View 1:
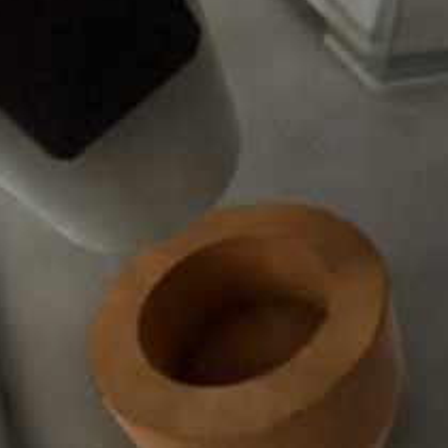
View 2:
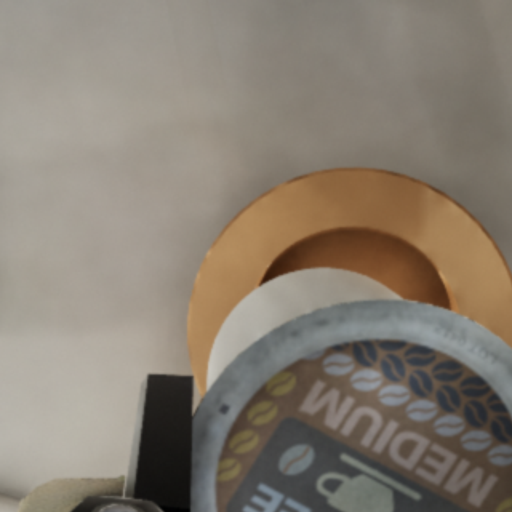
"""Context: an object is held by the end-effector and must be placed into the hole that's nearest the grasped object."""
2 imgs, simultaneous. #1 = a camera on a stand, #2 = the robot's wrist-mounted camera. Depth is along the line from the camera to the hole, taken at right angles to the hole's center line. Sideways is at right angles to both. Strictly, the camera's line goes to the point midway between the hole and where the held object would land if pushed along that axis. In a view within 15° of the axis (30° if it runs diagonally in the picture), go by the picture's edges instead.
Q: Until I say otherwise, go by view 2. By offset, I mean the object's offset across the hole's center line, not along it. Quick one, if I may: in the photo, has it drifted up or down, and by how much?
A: Down, 2.5 mm
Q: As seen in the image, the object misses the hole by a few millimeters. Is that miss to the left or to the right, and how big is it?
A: To the left, 5.6 mm
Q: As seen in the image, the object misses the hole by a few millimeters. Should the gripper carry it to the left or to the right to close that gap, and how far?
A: To the right, 5.6 mm
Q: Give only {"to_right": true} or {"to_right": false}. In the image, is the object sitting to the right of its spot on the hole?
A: {"to_right": false}
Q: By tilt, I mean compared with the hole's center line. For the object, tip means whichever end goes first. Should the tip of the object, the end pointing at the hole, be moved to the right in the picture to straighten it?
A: Yes
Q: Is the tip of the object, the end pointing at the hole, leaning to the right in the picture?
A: No
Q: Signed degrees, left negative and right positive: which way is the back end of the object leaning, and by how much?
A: +10.2°
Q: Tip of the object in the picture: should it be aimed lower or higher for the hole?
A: lower
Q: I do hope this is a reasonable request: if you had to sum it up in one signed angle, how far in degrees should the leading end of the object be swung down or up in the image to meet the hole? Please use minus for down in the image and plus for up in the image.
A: -10.2°
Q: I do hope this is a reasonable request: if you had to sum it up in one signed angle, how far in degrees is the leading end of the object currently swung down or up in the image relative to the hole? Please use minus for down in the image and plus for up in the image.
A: +10.2°
